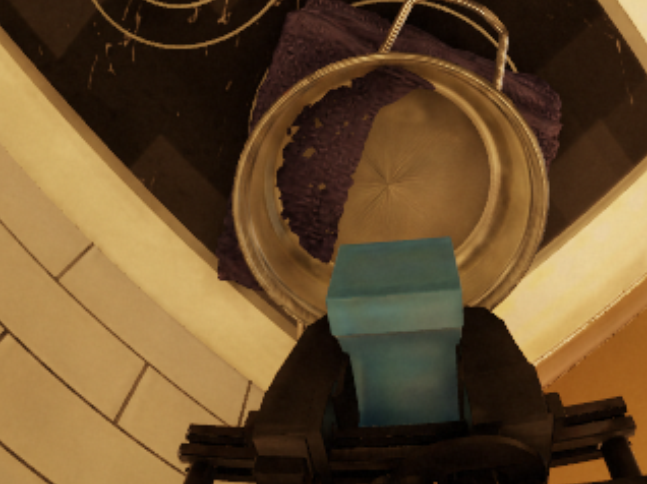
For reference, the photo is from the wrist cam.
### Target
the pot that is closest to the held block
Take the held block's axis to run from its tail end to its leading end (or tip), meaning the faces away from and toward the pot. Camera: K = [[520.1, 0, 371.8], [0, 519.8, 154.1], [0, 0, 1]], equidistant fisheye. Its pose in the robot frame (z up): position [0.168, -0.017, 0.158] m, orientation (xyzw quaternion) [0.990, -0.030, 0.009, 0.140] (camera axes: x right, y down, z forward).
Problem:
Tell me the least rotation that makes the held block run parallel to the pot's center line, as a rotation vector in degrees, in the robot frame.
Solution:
[1, 5, 0]

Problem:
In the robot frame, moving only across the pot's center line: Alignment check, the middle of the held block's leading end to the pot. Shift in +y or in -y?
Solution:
+y

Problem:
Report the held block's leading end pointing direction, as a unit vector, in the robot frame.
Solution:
[0.08, -0.02, -1.00]

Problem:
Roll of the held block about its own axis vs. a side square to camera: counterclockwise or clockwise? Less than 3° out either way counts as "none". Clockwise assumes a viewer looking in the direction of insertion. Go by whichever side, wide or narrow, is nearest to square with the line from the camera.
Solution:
counterclockwise

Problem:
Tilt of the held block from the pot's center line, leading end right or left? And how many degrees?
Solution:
right, 4°

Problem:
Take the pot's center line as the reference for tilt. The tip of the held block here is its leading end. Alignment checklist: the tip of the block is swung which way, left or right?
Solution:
right

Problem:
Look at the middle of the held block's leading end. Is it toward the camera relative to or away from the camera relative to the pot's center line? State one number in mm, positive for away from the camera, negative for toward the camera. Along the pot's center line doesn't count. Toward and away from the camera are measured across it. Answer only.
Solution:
+26.7

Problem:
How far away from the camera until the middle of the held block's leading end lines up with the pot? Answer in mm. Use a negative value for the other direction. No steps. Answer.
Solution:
-26.7
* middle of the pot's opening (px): (393, 217)
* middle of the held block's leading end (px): (404, 338)
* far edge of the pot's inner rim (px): (411, 342)
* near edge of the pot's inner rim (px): (370, 61)
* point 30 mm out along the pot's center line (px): (401, 264)
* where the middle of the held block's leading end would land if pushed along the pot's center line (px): (398, 292)
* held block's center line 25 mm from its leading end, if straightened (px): (412, 397)
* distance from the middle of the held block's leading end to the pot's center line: 26.7 mm
